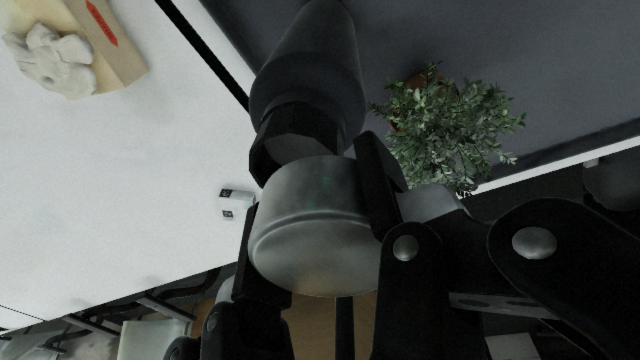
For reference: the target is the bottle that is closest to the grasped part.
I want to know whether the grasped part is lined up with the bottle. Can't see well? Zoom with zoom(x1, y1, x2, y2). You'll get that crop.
zoom(220, 10, 500, 290)
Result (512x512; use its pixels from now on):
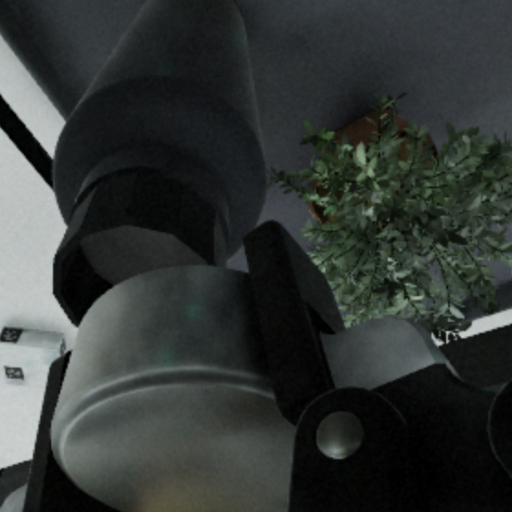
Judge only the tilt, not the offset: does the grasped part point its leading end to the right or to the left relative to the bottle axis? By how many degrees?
1.4° left
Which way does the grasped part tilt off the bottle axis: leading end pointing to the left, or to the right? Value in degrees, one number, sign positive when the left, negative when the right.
+1.4
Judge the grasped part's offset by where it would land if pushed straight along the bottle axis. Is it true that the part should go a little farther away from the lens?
Yes
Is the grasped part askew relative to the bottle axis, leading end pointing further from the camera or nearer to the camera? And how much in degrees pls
0.6° nearer
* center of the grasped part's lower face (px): [197, 360]
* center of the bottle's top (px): [137, 293]
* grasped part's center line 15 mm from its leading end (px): [195, 422]
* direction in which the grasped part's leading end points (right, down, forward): [0.05, -0.68, 0.73]
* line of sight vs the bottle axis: 41.0°
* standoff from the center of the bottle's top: 24.7 mm
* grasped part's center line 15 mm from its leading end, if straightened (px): [193, 421]
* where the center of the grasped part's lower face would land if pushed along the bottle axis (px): [201, 285]
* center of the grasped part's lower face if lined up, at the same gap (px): [121, 367]
